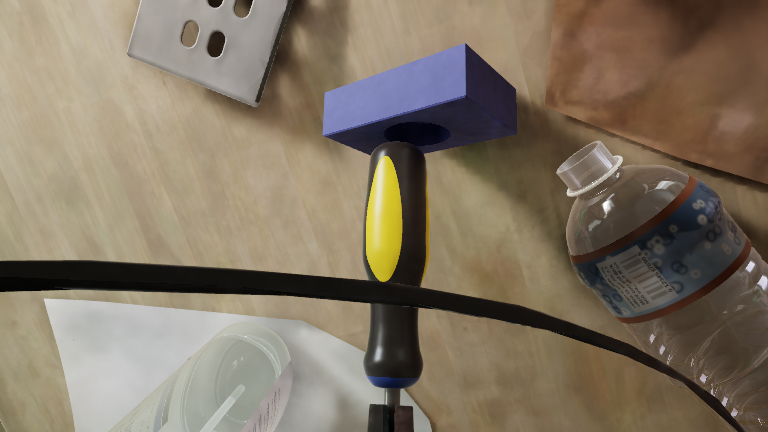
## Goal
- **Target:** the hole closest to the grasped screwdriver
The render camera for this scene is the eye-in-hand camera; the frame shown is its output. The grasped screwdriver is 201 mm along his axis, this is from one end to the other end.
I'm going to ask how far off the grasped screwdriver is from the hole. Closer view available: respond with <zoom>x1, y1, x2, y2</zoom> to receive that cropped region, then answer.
<zoom>310, 80, 540, 310</zoom>
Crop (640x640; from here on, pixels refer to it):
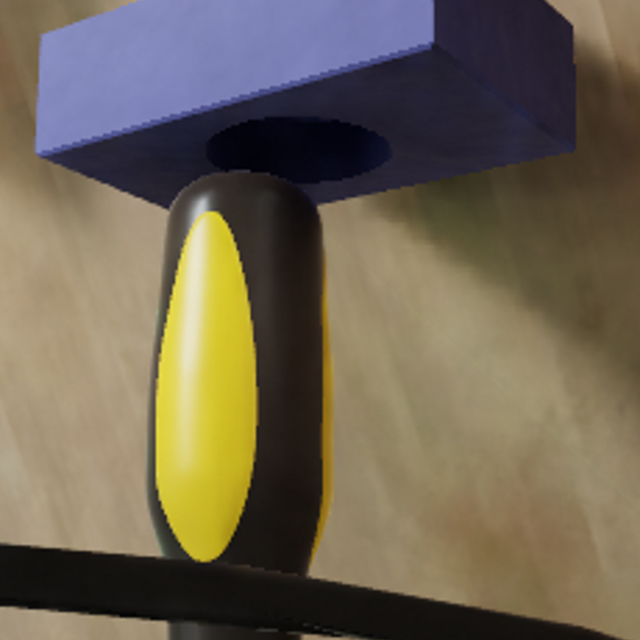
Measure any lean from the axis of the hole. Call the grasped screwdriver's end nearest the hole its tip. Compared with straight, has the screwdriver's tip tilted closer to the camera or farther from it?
Farther from the camera.
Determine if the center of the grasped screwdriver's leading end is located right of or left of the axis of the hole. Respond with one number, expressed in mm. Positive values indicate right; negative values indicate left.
-8.0
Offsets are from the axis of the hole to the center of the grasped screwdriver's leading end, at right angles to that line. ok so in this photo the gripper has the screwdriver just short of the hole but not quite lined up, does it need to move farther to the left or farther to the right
farther to the right
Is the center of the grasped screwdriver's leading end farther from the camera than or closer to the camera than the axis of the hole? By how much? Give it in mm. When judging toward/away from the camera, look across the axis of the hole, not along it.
Farther, 1.7 mm
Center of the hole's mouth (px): (297, 152)
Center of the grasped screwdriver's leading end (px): (244, 184)
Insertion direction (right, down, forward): [0.02, -0.98, 0.19]
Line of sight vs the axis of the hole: 69 deg
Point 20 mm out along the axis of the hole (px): (295, 277)
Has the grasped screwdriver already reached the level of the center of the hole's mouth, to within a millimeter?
No
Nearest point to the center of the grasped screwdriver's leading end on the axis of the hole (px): (296, 181)
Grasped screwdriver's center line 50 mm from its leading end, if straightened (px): (238, 506)
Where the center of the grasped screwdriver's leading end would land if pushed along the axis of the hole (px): (245, 155)
